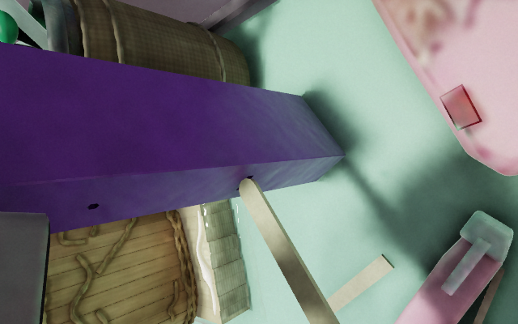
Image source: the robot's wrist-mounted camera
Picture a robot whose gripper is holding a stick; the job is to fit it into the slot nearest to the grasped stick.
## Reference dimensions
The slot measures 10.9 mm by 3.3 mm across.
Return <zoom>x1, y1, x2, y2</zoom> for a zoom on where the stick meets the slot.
<zoom>200, 150, 310, 260</zoom>
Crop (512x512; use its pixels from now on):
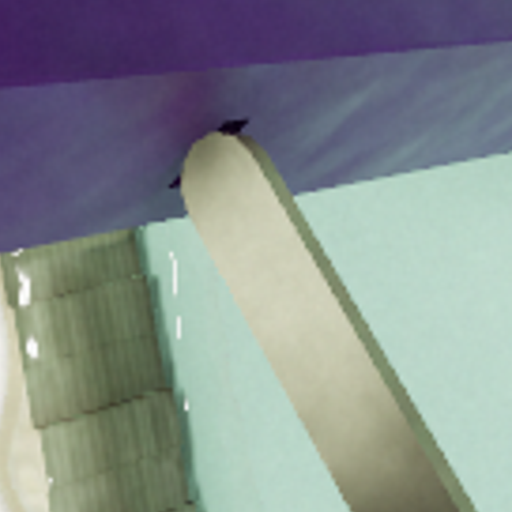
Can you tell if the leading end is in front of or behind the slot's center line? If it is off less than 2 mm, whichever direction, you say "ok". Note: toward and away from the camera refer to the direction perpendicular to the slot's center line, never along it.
in front
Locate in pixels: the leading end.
(202, 141)
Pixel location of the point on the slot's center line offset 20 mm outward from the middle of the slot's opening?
(311, 340)
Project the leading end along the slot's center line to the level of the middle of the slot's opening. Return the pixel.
(199, 135)
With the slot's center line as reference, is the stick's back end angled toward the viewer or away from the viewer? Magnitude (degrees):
0°
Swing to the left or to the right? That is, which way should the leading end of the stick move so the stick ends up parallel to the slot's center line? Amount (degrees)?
right, 1°
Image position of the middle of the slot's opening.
(208, 154)
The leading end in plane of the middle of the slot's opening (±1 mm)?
yes
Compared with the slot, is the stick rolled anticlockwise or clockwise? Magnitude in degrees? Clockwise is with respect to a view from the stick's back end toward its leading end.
clockwise, 5°
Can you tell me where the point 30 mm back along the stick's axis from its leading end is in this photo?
(372, 441)
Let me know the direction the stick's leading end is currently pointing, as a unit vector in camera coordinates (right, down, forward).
[-0.48, -0.78, 0.40]
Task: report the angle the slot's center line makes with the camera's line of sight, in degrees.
69°
